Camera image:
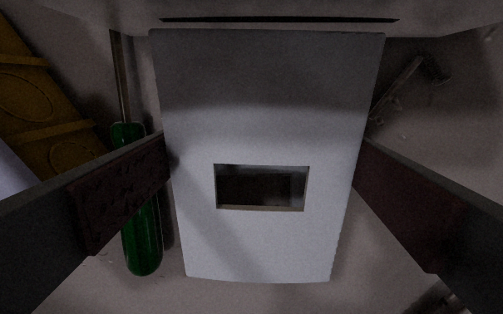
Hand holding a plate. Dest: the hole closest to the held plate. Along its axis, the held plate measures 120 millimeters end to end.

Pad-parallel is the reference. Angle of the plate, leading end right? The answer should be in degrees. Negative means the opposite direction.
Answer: 0
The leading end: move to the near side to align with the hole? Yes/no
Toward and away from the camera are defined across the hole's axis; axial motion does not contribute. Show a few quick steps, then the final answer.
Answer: Leading end at (266, 30), hole at (277, 19)
Gap along the axis ≈ 3.7 mm
Pushed straight in, it lands at (266, 17)
Its miss has a component of 2.1 px to the near side
Scale that way ≈ 0.85 px/mm
Offset = 2.1 / 0.85 = 2.5 mm
Final answer: No
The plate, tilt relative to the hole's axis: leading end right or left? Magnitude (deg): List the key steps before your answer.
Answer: Leading end at (266, 30)
50 mm back along its center line: (261, 165)
If it were straight, that would be at (262, 168)
The difference has a component of 1.7 px left
At about 2.38 px/mm, that's 1.7 / 2.38 = 0.7 mm
Its tail end leans asin(0.7 / 50) = 1° that way, so its leading end points right
Final answer: Right, 1°
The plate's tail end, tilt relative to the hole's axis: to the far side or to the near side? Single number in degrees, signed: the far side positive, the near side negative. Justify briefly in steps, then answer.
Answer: Leading end at (266, 30)
50 mm back along its center line: (261, 165)
If it were straight, that would be at (262, 168)
The difference has a component of 2.7 px to the far side
At about 0.93 px/mm, that's 2.7 / 0.93 = 2.9 mm
Its tail end leans asin(2.9 / 50) = 3° that way, so its leading end points to the near side
Final answer: +3
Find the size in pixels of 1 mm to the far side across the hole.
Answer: 0.8
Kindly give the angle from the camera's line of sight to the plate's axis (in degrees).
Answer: 82°
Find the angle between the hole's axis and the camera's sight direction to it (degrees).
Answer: 77°
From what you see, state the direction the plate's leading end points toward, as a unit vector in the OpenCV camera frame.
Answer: [0.02, -0.92, -0.39]
